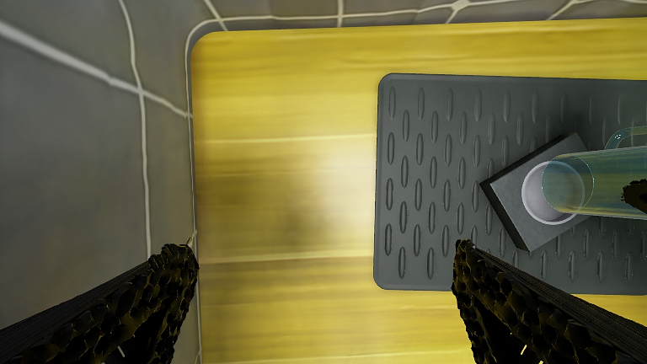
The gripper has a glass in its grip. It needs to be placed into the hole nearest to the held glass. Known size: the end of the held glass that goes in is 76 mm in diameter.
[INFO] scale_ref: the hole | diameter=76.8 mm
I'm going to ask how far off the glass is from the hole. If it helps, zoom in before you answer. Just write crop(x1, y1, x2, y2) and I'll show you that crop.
crop(457, 80, 647, 270)
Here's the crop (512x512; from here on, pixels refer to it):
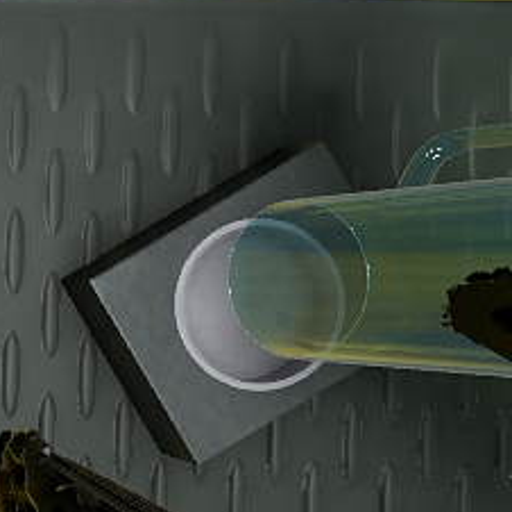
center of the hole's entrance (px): (260, 304)
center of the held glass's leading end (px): (298, 279)
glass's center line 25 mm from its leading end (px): (352, 278)
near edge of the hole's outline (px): (181, 302)
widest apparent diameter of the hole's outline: 158 px
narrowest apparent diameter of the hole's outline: 155 px
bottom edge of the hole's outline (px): (257, 383)
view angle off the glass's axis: 47°
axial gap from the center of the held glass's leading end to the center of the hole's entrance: 7 mm
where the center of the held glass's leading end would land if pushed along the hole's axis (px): (285, 279)
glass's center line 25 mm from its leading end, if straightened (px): (347, 279)
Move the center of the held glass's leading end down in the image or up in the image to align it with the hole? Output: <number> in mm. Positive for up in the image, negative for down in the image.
-13
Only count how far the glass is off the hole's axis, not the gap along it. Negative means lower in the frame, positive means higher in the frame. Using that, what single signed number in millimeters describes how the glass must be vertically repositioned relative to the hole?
-13 mm
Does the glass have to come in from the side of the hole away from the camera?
Yes
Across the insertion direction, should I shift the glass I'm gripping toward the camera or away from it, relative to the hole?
I should shift it toward the camera.
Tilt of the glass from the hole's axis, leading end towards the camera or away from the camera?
towards
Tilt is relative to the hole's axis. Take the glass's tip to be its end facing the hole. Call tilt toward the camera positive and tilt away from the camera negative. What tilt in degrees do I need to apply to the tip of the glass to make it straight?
-6°
